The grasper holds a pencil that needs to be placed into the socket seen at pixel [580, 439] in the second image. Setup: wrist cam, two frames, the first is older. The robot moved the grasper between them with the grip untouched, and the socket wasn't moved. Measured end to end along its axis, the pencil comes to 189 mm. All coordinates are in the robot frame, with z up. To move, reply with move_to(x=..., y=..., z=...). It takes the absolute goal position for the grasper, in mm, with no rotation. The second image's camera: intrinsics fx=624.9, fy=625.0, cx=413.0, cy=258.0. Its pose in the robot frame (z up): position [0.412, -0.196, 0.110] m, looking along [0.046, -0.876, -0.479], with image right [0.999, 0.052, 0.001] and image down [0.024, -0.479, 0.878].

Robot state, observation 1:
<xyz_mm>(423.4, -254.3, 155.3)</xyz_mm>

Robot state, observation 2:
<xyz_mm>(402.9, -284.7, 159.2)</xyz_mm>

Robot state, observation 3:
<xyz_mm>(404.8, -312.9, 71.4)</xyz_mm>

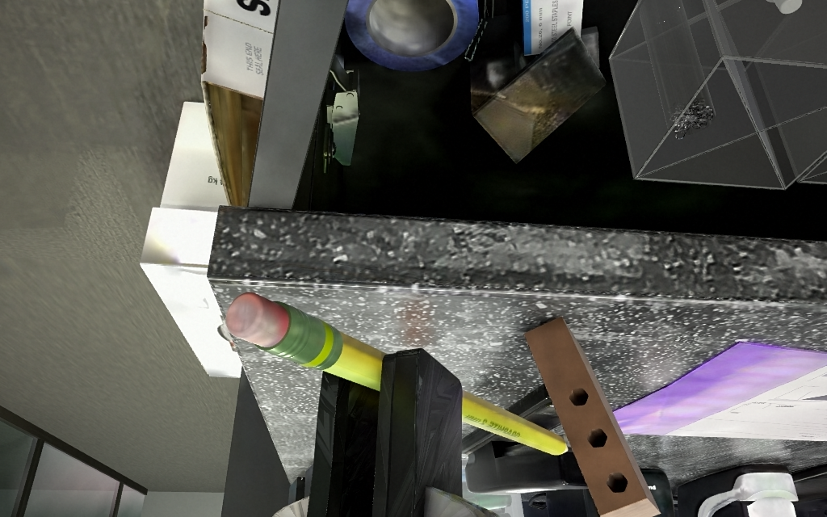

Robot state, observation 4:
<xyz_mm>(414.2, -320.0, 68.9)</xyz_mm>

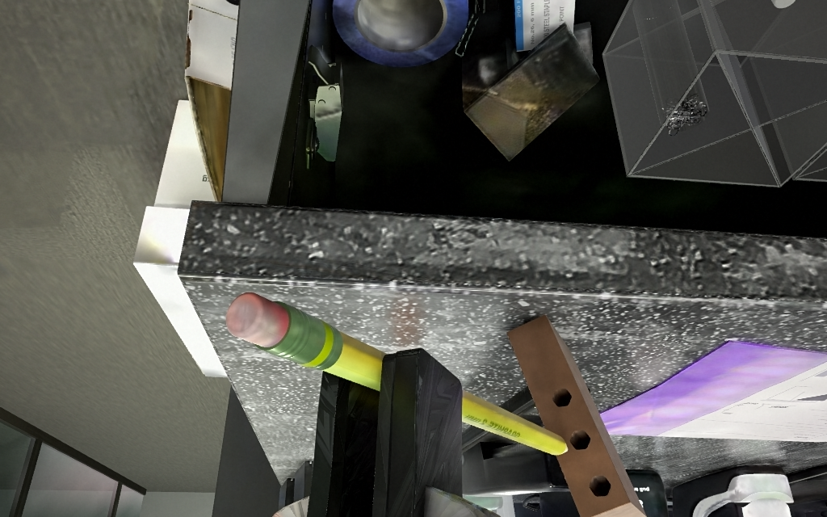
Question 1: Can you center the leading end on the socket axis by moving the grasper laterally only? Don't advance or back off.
move_to(x=418.8, y=-317.6, z=65.4)
